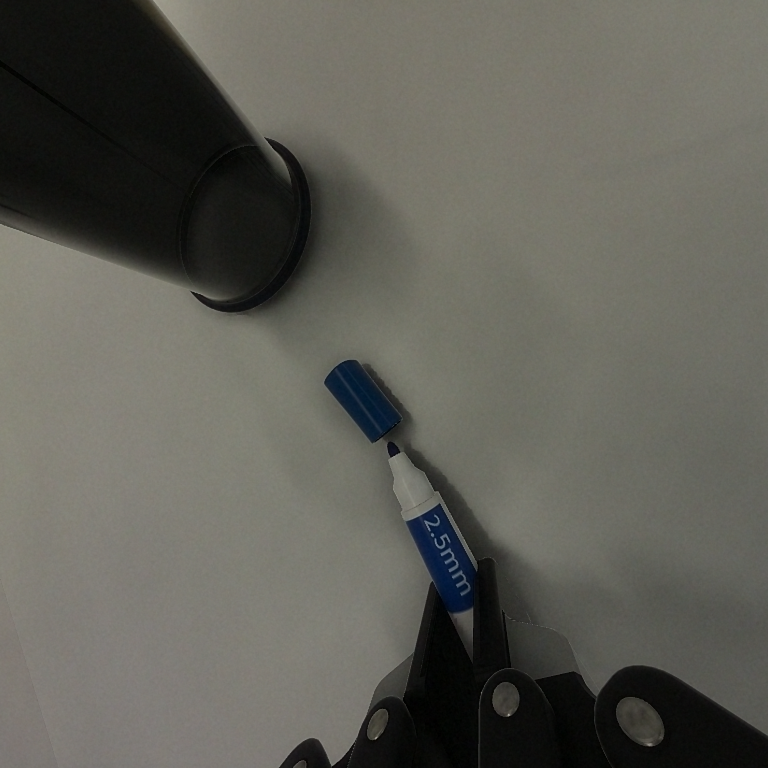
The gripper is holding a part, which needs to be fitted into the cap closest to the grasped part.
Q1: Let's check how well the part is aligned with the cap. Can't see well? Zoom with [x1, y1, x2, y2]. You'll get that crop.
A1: [330, 410, 440, 520]
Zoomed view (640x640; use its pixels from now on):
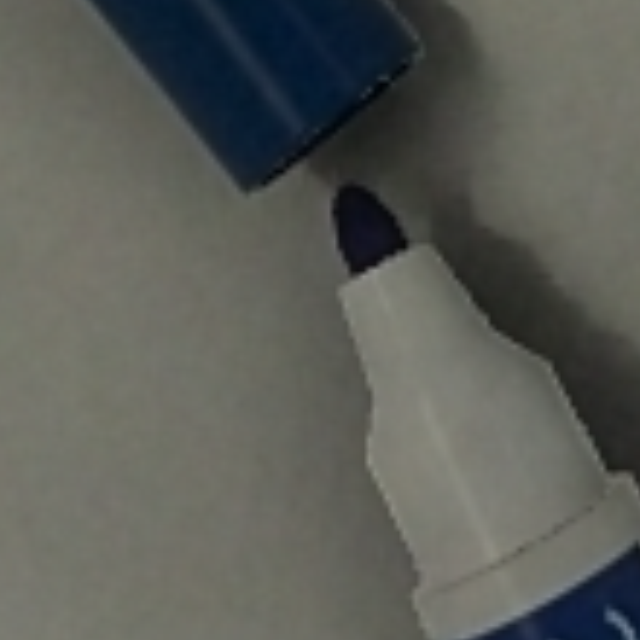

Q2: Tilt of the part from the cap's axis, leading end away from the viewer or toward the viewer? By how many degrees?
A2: Away, 7°

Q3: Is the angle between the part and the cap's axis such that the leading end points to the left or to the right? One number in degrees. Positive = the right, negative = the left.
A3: 11

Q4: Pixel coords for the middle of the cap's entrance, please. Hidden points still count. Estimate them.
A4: (337, 123)

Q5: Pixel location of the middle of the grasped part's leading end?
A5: (343, 184)

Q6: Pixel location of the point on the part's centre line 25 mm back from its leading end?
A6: (527, 548)

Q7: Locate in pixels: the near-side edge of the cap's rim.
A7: (334, 118)

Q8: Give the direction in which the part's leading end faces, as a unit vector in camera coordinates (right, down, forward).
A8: [-0.45, -0.83, 0.34]

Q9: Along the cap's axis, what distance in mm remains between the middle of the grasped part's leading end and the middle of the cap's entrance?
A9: 3.4 mm

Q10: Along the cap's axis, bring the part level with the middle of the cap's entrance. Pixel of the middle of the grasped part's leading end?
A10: (311, 144)

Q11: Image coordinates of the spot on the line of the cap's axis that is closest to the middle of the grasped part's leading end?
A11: (369, 163)

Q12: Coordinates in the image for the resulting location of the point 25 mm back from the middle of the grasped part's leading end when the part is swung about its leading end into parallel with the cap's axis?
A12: (588, 495)
